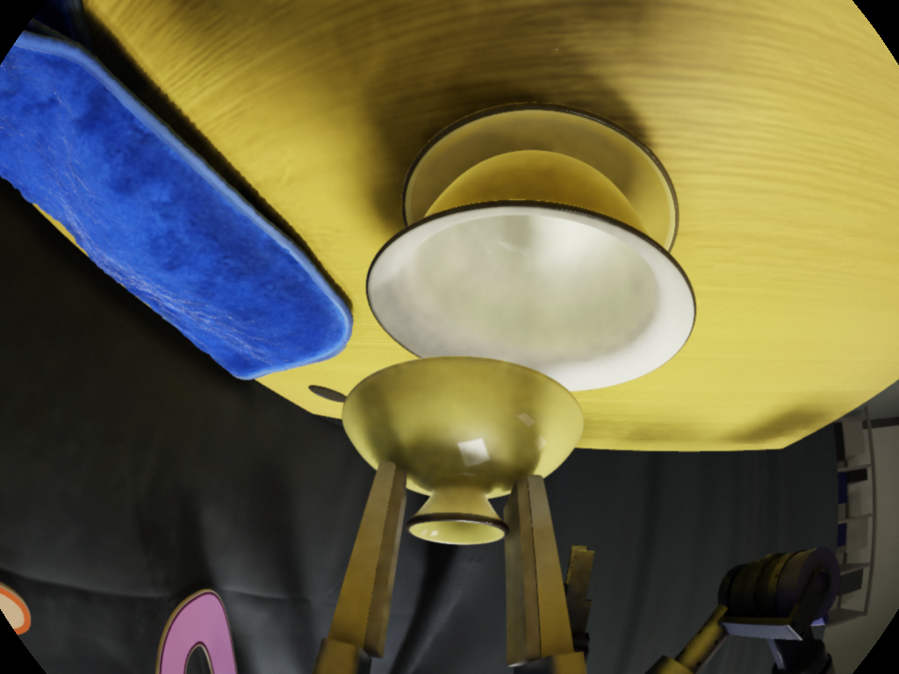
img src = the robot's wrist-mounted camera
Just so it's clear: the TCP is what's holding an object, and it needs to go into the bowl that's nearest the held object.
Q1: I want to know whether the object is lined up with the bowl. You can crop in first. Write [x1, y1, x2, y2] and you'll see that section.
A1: [190, 100, 750, 660]
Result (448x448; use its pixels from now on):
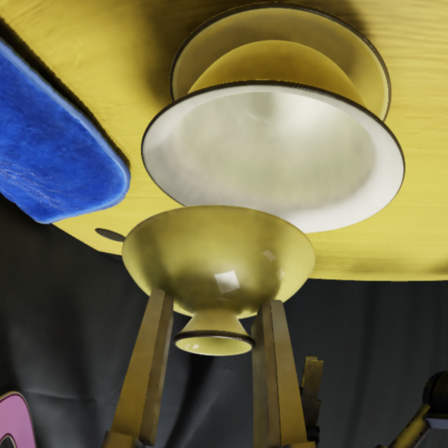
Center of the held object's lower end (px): (217, 268)
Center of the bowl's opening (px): (270, 185)
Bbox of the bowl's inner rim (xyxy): [146, 91, 397, 231]
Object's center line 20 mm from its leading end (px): (215, 315)
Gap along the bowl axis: 26 mm
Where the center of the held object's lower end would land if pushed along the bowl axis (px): (228, 209)
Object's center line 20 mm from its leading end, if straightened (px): (208, 318)
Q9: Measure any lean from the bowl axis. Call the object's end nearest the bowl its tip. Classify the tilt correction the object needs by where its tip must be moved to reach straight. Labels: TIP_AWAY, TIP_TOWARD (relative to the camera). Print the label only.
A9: TIP_TOWARD
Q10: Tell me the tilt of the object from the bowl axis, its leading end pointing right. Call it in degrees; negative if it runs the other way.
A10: -8
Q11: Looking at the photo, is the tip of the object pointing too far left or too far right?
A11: It's pointing too far left.
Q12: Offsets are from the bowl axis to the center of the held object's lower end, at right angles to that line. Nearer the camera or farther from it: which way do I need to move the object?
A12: Nearer the camera.
